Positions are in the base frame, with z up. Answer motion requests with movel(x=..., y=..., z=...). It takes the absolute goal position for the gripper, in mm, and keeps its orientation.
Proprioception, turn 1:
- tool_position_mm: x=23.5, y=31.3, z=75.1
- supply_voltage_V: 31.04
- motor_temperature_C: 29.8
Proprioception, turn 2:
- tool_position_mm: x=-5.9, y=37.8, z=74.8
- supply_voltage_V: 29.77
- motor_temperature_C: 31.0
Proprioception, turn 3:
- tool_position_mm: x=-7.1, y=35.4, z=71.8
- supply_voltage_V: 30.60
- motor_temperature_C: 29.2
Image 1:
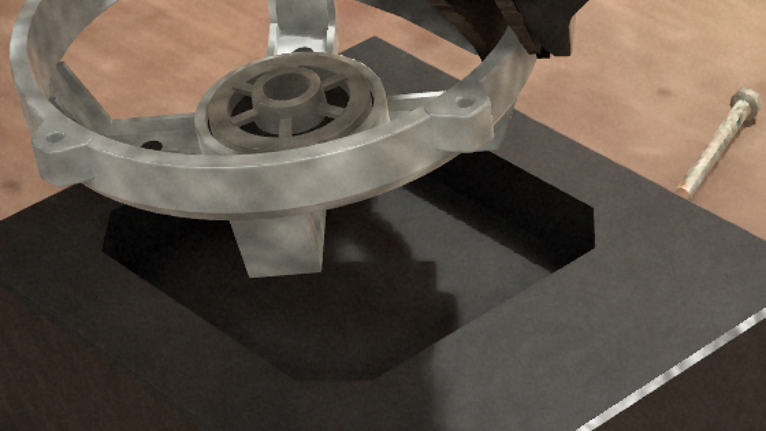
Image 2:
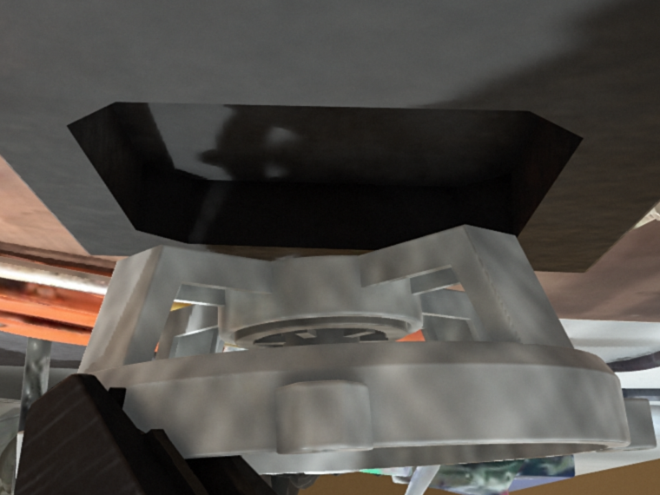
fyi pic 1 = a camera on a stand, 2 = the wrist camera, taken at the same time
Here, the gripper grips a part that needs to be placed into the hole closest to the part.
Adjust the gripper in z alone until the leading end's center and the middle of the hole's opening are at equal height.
movel(x=-7.1, y=35.4, z=61.0)
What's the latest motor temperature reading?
29.2 C
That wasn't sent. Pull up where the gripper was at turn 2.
x=-5.9, y=37.8, z=74.8
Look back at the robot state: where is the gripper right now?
x=-7.1, y=35.4, z=71.8
